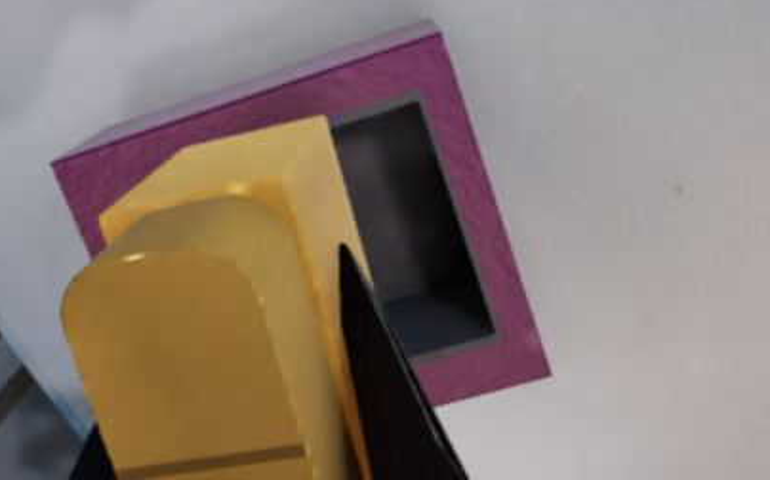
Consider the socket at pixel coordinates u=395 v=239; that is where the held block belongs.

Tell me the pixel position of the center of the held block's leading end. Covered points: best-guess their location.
(294, 272)

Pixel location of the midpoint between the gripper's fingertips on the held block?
(271, 277)

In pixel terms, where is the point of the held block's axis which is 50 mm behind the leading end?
(223, 428)

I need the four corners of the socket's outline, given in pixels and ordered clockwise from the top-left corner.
(290, 142), (418, 100), (496, 333), (373, 367)

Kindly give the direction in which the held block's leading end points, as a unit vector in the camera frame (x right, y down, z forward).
[0.15, -0.21, 0.97]

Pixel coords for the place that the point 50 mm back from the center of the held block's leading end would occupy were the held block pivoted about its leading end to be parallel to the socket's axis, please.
(252, 425)

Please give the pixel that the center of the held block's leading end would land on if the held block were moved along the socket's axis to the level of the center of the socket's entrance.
(309, 216)

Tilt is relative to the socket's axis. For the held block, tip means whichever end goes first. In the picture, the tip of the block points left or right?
right

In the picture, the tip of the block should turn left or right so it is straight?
left

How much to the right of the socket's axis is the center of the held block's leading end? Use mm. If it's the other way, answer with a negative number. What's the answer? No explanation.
-22.1

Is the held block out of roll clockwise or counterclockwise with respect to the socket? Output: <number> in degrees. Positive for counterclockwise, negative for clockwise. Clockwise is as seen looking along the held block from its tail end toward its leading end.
-3.9

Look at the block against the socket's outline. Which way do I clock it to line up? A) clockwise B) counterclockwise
B

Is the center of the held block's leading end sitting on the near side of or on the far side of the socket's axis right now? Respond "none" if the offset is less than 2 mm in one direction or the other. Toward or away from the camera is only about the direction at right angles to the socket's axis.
Near side

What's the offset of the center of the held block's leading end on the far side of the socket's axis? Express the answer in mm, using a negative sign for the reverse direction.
-3.8
